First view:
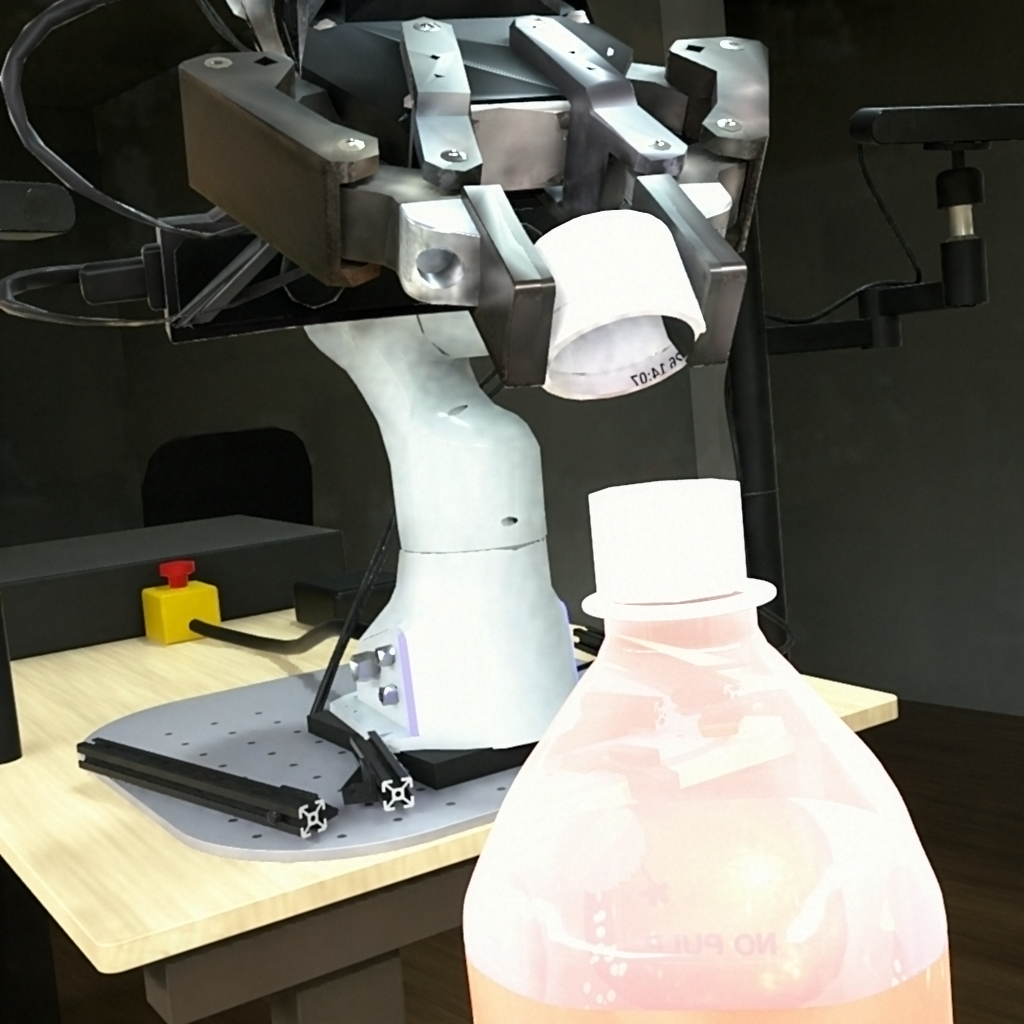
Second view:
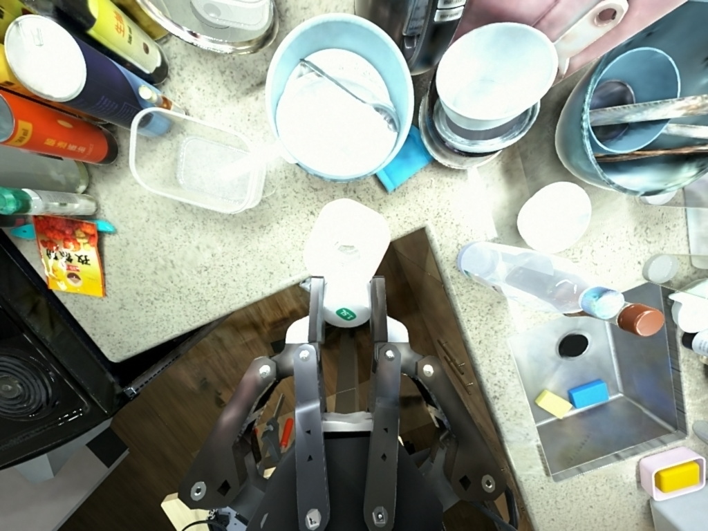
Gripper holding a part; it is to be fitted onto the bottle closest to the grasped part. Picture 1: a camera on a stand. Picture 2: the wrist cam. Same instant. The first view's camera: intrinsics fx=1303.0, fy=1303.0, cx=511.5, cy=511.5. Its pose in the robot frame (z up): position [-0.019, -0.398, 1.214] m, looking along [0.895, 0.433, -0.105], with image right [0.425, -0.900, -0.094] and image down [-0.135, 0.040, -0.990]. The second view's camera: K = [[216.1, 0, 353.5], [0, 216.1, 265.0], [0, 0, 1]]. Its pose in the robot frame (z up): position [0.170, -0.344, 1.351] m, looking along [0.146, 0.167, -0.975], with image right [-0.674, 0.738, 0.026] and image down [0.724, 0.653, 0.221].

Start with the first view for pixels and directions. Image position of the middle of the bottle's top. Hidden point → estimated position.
(663, 488)

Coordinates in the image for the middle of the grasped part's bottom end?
(621, 357)

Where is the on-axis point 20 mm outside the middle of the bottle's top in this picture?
(654, 372)

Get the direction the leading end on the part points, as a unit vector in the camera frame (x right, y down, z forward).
[0.22, 0.90, -0.37]

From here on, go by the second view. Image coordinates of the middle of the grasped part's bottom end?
(346, 287)

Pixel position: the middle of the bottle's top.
(347, 258)

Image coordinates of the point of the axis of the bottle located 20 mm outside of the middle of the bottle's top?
(347, 264)

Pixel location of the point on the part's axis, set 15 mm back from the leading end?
(346, 305)

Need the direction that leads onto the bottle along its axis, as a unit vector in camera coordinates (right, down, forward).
[-0.03, -0.22, 0.98]

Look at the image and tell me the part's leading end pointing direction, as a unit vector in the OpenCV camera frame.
[-0.02, -0.66, 0.75]

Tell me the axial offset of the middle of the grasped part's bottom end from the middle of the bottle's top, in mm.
23.0

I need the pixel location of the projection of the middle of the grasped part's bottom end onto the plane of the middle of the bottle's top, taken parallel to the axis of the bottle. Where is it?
(346, 277)

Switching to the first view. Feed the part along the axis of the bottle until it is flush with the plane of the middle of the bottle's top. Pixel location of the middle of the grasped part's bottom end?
(632, 483)

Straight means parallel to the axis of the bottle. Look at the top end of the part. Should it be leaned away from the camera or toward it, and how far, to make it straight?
Toward the camera, 27 degrees

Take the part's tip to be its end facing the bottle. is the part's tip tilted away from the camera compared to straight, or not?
no

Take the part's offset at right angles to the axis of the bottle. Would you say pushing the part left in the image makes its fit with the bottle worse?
Yes

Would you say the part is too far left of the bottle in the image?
Yes

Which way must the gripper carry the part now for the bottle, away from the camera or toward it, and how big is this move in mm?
Toward the camera, 14.1 mm.

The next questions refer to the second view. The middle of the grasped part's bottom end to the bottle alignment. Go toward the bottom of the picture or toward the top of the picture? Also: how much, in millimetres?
15.1 mm up
